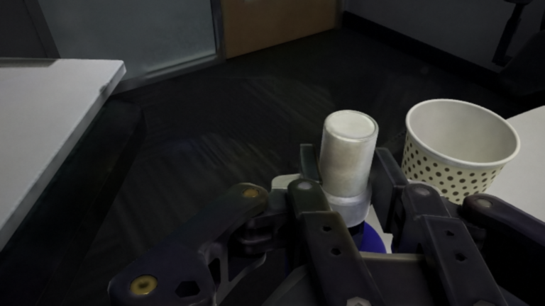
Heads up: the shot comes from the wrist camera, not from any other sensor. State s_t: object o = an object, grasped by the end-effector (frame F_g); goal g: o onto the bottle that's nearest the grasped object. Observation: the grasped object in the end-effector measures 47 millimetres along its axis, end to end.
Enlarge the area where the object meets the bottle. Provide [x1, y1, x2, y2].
[240, 80, 440, 280]
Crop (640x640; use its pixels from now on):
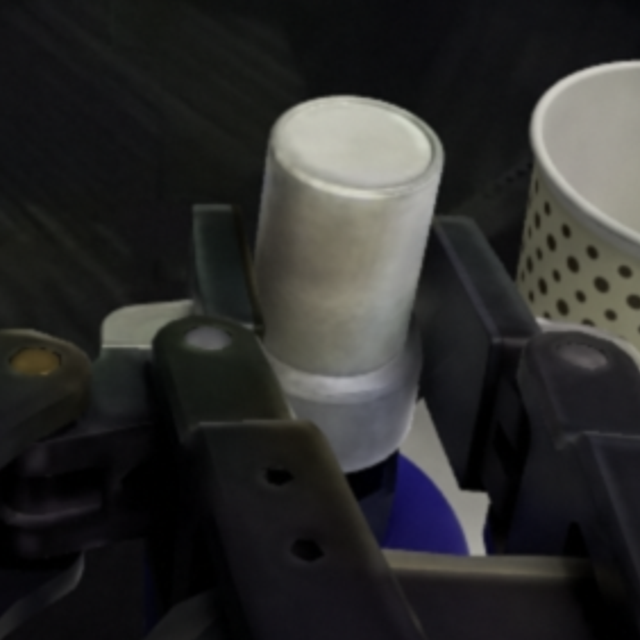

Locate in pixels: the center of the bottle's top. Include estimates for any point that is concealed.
x=321, y=453

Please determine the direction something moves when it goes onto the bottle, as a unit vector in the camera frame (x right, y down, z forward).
[0.01, 0.77, 0.64]

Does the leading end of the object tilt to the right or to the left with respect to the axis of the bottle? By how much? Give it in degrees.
Left, 1°

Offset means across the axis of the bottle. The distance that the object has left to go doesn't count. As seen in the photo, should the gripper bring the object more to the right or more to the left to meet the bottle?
It should bring it more to the right.

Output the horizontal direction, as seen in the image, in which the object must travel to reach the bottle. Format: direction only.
right

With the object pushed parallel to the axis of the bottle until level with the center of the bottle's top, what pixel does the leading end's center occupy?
x=310, y=413

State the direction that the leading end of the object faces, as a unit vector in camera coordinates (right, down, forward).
[-0.01, 0.77, 0.64]

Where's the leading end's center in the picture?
x=312, y=399

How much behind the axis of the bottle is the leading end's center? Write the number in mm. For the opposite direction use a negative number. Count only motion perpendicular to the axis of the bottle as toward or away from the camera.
7.3

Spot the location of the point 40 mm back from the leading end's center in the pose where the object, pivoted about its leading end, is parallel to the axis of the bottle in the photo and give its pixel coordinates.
x=344, y=184

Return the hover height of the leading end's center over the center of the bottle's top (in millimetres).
3.2 mm
